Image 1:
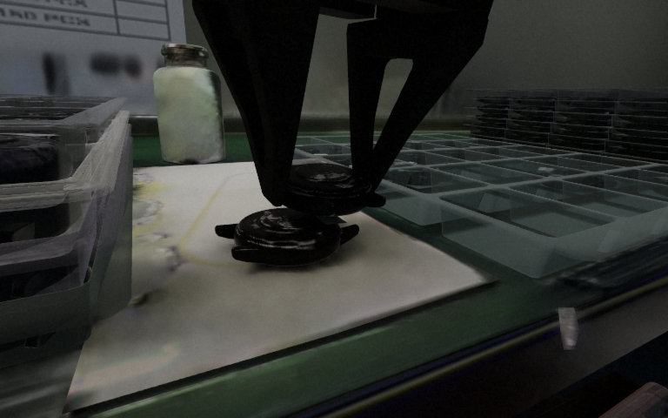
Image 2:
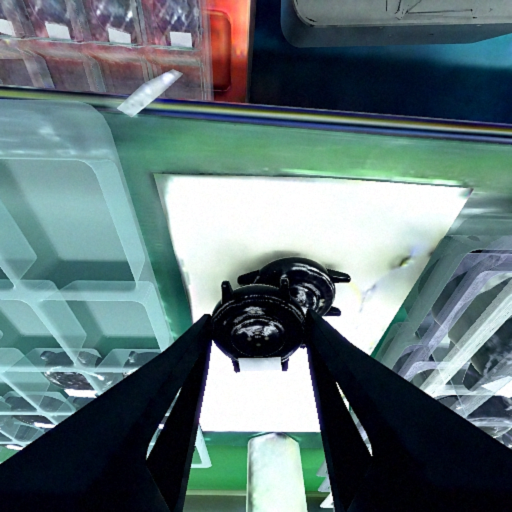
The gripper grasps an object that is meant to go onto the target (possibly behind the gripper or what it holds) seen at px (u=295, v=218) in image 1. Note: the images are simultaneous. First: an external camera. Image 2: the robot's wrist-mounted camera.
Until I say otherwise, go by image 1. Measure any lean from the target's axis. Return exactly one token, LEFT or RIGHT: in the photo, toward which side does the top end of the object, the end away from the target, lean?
RIGHT
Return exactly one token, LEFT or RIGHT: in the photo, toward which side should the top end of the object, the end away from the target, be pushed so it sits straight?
LEFT
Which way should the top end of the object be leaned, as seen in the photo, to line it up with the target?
Left
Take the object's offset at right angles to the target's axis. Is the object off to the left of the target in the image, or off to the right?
It's off to the right.
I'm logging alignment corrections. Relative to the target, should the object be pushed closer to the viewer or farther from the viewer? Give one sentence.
It should be pushed closer to the viewer.
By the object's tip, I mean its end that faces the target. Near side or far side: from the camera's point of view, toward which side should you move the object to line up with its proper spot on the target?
Near side
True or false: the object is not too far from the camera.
False
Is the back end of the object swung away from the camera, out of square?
No
